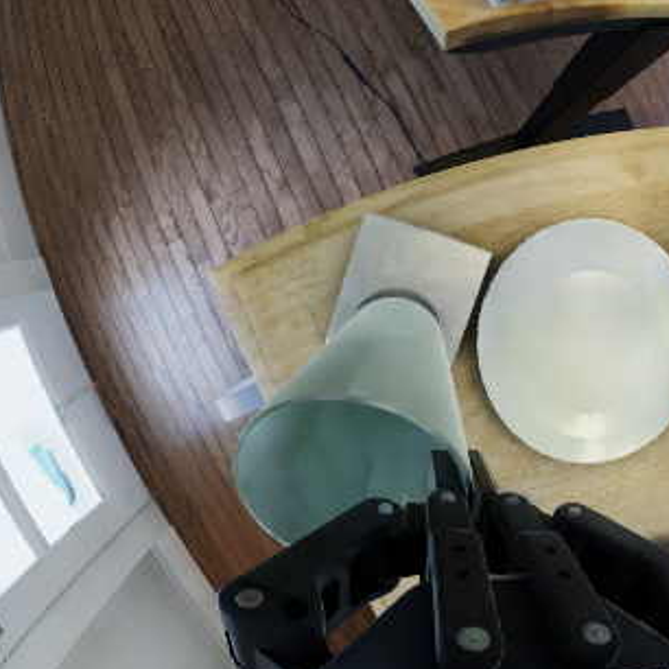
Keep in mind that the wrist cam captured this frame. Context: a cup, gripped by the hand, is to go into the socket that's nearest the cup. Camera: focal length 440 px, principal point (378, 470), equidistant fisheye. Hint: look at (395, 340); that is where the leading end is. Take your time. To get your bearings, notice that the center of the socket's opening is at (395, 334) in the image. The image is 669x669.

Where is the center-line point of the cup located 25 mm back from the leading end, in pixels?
(389, 360)
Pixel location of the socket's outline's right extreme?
(442, 335)
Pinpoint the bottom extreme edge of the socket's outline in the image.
(395, 379)
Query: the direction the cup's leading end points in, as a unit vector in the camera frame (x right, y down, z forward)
[0.16, -0.67, 0.73]
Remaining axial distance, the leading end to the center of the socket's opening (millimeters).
Unclear from nearly end-on: roughly 12 to 41 mm. A side view would help.
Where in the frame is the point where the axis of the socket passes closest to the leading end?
(394, 338)
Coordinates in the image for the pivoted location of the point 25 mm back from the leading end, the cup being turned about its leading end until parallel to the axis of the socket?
(393, 347)
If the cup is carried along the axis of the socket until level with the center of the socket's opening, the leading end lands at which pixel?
(396, 336)
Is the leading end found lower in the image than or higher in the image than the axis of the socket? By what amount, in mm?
lower, 1 mm
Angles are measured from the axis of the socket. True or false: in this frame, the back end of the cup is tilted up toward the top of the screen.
False
